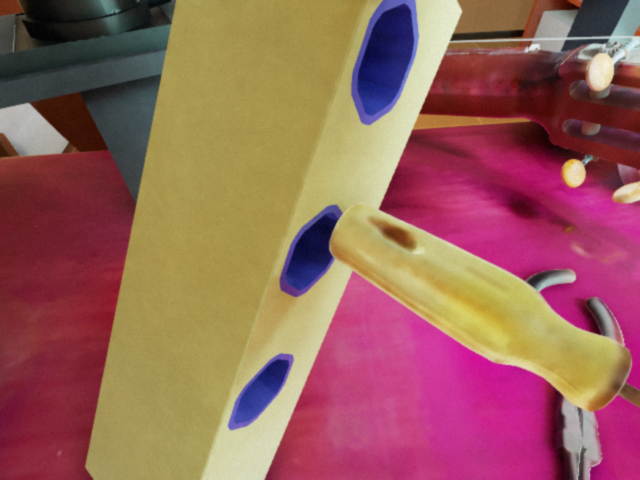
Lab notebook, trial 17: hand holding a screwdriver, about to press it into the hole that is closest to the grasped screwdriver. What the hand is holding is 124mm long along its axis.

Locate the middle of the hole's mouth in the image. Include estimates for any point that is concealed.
[315, 252]
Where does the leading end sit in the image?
[345, 228]
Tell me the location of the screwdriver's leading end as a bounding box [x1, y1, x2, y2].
[326, 200, 363, 255]
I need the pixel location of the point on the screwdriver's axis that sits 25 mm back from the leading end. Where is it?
[426, 275]
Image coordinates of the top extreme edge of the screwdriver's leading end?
[361, 201]
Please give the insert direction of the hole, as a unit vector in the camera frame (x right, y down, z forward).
[-0.78, -0.45, 0.44]
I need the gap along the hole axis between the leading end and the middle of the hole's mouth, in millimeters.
5.0 mm
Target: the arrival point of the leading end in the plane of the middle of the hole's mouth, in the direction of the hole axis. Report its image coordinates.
[331, 220]
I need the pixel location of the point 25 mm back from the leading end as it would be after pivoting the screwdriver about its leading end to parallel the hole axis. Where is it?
[427, 272]
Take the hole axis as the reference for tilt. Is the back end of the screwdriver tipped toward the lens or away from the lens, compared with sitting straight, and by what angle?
Away from the lens, 2°
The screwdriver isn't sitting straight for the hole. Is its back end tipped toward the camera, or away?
Away
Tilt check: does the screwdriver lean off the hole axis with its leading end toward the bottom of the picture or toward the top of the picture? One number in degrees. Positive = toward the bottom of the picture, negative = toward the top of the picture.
-1
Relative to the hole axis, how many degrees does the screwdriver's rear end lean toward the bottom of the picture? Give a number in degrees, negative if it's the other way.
1
